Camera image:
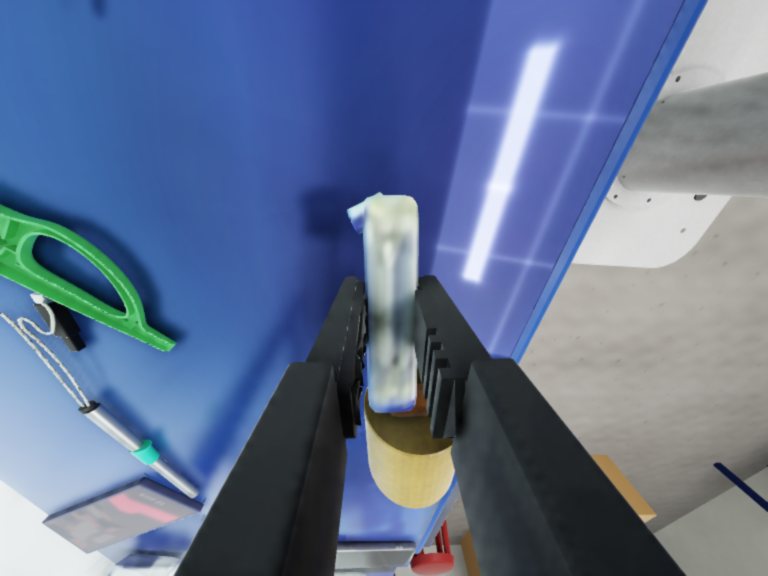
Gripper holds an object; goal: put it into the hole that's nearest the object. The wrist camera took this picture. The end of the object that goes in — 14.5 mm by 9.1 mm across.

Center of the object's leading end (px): [392, 405]
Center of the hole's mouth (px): [414, 398]
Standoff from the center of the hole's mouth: 1.1 mm
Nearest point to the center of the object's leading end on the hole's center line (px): [414, 396]
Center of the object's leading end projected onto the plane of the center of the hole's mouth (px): [392, 407]

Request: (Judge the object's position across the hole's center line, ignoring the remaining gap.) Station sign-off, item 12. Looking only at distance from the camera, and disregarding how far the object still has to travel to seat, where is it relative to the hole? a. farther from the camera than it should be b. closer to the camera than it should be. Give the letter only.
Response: b

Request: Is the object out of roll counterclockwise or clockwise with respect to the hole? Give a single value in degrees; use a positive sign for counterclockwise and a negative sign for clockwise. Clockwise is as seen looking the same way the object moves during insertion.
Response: -0.7

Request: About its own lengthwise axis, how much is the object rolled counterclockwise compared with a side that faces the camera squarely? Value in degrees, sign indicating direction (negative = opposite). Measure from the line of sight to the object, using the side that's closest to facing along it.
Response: 3.7

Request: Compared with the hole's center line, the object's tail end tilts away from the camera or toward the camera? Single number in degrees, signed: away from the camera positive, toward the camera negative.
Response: 17.8

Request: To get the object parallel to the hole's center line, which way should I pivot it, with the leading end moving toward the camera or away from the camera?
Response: Away

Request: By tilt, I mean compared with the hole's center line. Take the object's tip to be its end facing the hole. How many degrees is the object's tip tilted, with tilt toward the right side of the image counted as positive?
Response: 2.6°

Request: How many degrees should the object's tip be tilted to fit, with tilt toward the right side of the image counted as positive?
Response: -2.6°
